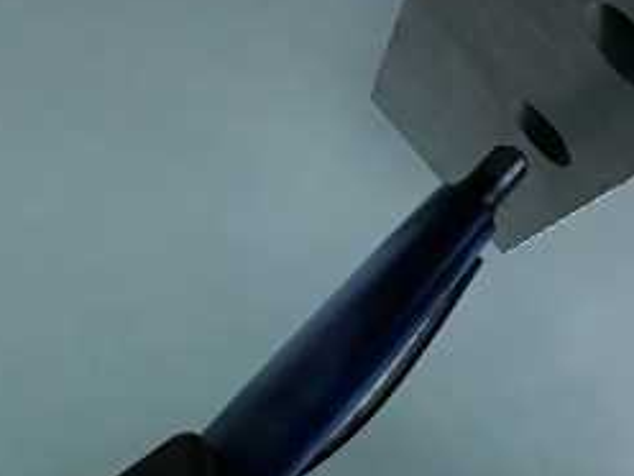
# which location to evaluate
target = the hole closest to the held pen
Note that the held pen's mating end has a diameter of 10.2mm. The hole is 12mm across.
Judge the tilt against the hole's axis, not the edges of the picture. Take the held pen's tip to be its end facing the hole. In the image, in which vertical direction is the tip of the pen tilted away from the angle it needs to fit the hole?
Up
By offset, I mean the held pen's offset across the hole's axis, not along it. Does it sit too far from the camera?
Yes.
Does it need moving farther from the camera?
No.
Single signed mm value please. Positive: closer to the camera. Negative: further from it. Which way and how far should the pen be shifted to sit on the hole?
3.8
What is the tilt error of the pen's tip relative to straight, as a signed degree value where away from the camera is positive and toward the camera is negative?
+8°
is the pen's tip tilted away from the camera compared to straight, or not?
yes
